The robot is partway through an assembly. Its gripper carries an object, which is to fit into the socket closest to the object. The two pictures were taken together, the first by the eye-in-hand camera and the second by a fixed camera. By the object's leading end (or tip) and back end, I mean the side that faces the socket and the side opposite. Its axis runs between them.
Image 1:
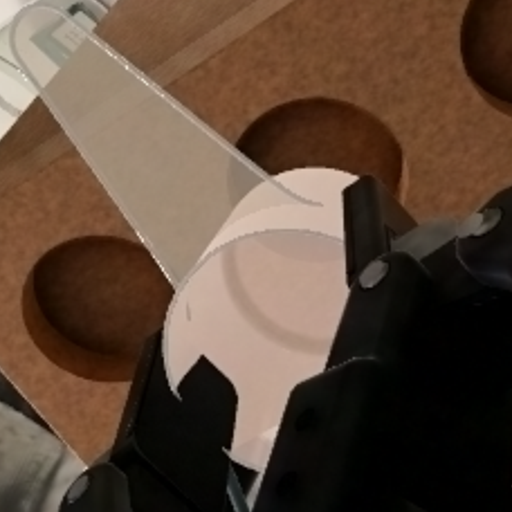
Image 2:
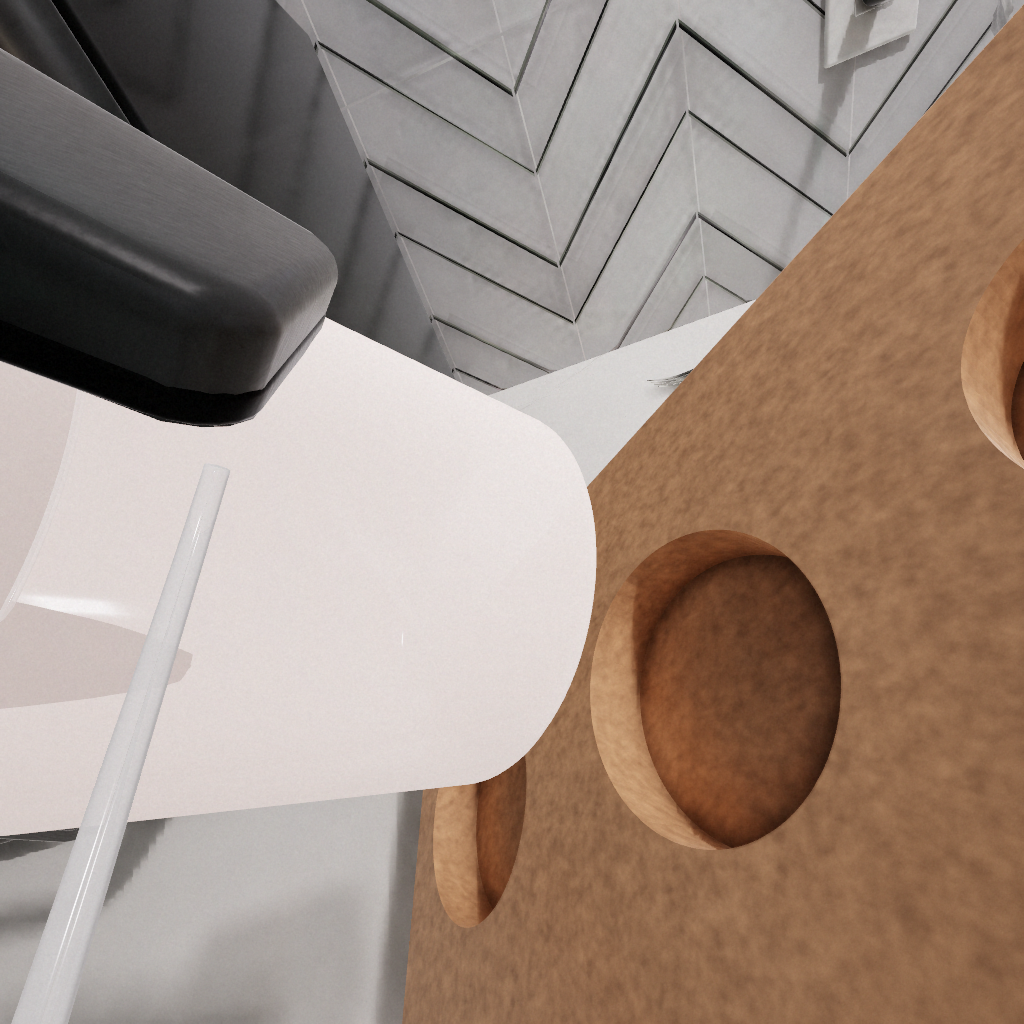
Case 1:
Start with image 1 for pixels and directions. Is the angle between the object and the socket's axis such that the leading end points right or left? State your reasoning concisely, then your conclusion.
Leading end at (319, 258)
30 mm back along its center line: (304, 315)
If it were straight, that would be at (322, 334)
The difference has a component of 16.9 px left
At about 5.13 px/mm, that's 16.9 / 5.13 = 3.3 mm
Its back end leans asin(3.3 / 30) = 6° that way, so its leading end points right
=> Right
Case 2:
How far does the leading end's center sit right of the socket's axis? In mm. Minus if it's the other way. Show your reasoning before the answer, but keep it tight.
Leading end at (319, 258), socket at (316, 182)
Gap along the axis ≈ 36.0 mm
Pushed straight in, it lands at (316, 190)
Its miss has a component of 1.0 px left
Scale that way ≈ 3.89 px/mm
Offset = 1.0 / 3.89 = 0.3 mm
=> -0.3
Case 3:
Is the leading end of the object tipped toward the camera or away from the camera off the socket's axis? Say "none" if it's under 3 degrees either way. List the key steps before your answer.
If it were straight, the object would be seen about 29° from end-on
It's seen about 22° from end-on
Its back end leans 29 - 22 = 7° toward the camera, so its leading end points away from the camera
=> Away
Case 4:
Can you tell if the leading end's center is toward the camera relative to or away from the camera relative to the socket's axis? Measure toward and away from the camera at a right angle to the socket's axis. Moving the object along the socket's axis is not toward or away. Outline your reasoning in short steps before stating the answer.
Image 1: leading end at (319, 258), socket at (316, 182)
Image 2: leading end at (487, 587), socket at (683, 668)
Let g be the gap along the axis, d the offset away from image 1's camera, and s the offset to the right in image 1
s ≈ -0.2 mm
In image 1 it looks 17.1 mm out along the axis: 0.42 g + 0.91 d = 17.1
In image 2 it looks 24.9 mm out along the axis: 0.69 g + 0.1 d + 0.72 s = 24.9
Solving: g = 36.0 mm, d = 2.2 mm
=> Away
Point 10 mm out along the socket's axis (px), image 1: (317, 199)
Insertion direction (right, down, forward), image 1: [0.06, -0.33, 0.94]
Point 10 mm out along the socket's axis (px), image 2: (635, 653)
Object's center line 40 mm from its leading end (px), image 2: (93, 512)
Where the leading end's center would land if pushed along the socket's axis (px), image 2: (686, 654)
